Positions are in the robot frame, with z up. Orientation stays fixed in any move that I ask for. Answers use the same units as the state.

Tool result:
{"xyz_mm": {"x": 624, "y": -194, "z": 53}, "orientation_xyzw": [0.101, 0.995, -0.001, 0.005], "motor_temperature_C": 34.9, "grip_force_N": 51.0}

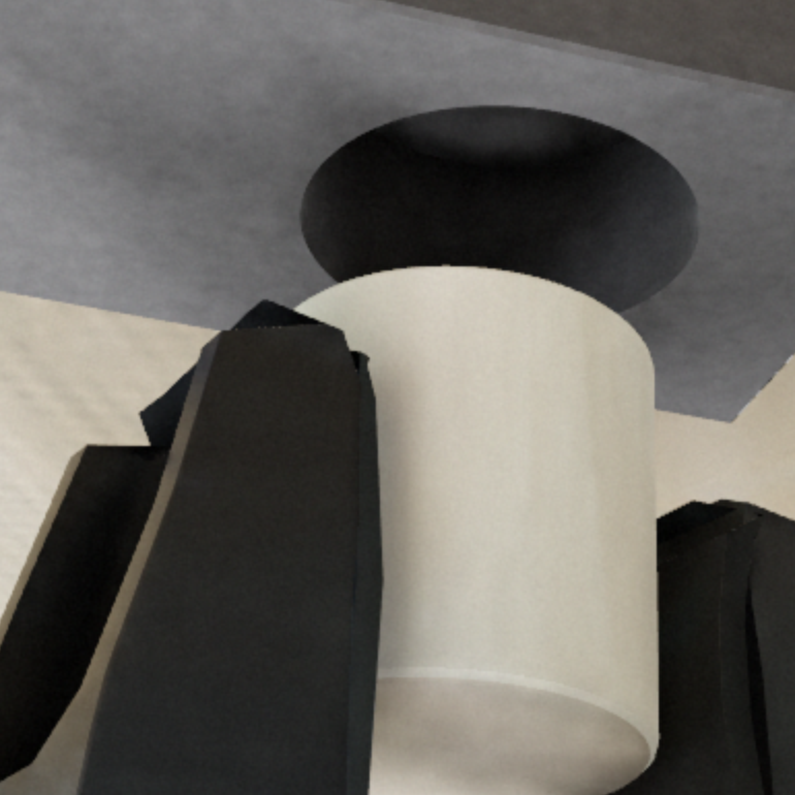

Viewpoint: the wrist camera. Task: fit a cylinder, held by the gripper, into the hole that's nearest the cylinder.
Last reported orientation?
[0.101, 0.995, -0.001, 0.005]
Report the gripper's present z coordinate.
53 mm
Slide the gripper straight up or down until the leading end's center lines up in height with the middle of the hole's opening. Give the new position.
{"x": 624, "y": -194, "z": 39}
